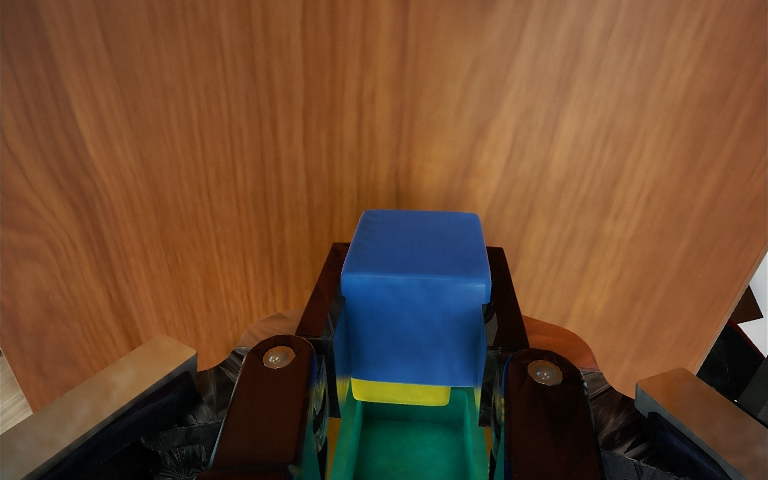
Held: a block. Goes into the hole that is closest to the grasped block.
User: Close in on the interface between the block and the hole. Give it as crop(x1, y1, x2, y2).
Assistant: crop(220, 60, 640, 480)
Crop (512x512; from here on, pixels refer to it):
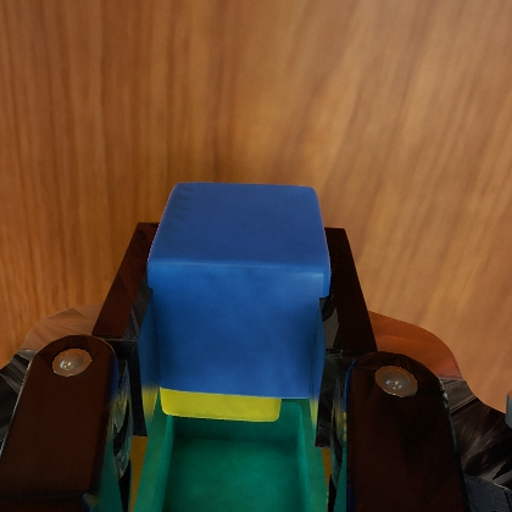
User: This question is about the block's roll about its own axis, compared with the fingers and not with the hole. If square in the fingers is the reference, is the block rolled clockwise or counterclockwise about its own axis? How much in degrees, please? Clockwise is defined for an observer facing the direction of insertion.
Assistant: clockwise, 0.7°
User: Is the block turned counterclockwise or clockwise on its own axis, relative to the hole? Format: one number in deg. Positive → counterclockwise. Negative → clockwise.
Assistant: -1.4
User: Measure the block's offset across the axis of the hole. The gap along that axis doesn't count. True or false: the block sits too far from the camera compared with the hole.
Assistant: True
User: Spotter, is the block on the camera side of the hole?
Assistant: No
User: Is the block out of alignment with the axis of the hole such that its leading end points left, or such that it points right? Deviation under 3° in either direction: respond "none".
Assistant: none
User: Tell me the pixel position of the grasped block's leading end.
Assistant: (237, 341)
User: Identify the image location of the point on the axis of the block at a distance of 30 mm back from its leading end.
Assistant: (239, 218)
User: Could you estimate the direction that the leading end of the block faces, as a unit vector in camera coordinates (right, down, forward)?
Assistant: [0.02, 0.87, 0.50]
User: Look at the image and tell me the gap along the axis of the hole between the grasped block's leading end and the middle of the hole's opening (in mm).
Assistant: 33.6 mm
